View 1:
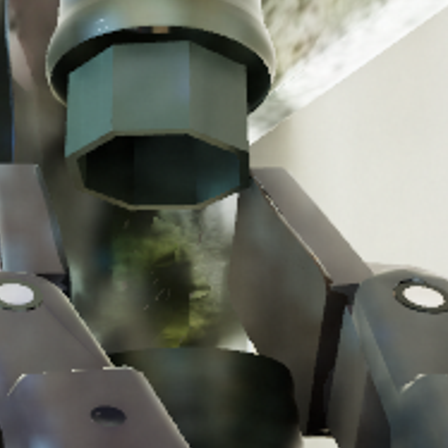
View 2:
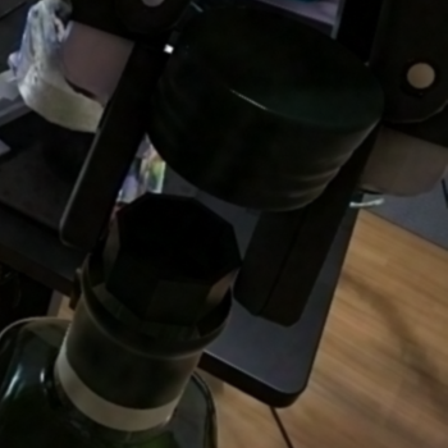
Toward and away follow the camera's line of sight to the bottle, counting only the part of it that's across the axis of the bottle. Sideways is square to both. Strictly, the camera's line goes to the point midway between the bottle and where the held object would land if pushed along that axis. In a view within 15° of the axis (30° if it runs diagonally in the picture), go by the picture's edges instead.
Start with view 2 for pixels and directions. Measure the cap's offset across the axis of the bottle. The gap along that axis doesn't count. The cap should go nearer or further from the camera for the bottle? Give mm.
Further, 3.7 mm.

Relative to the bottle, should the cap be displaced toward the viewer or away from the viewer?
Away from the viewer

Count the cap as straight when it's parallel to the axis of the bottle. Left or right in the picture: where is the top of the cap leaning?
Right

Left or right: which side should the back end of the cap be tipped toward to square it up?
Left

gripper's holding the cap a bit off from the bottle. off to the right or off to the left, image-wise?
to the right
